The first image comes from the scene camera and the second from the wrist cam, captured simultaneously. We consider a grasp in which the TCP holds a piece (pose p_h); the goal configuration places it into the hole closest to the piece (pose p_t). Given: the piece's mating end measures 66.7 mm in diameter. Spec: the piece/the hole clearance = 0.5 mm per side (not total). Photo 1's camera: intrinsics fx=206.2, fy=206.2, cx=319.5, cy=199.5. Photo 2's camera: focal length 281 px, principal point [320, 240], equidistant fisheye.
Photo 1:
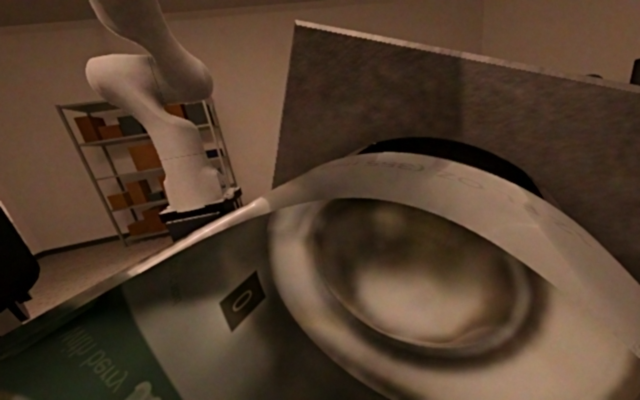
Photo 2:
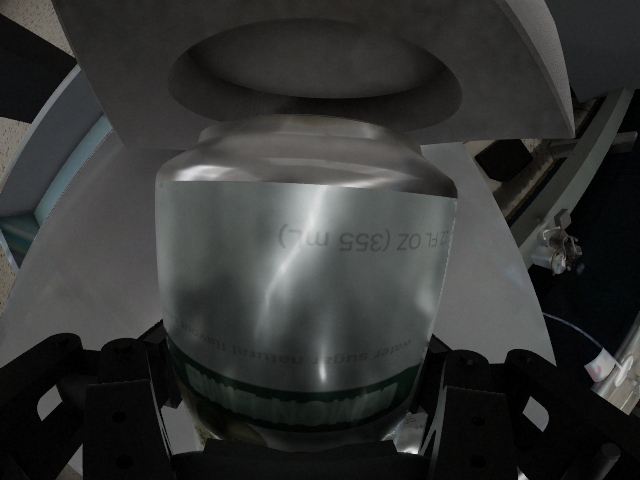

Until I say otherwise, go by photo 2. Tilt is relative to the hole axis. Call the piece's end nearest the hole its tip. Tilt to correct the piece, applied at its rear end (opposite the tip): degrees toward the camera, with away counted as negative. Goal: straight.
3°

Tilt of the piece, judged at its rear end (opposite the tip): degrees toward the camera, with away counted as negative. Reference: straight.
-3°

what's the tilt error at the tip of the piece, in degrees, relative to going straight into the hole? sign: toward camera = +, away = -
+3°

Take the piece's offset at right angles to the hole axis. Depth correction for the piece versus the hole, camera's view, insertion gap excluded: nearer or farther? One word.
farther

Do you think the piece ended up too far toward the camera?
Yes
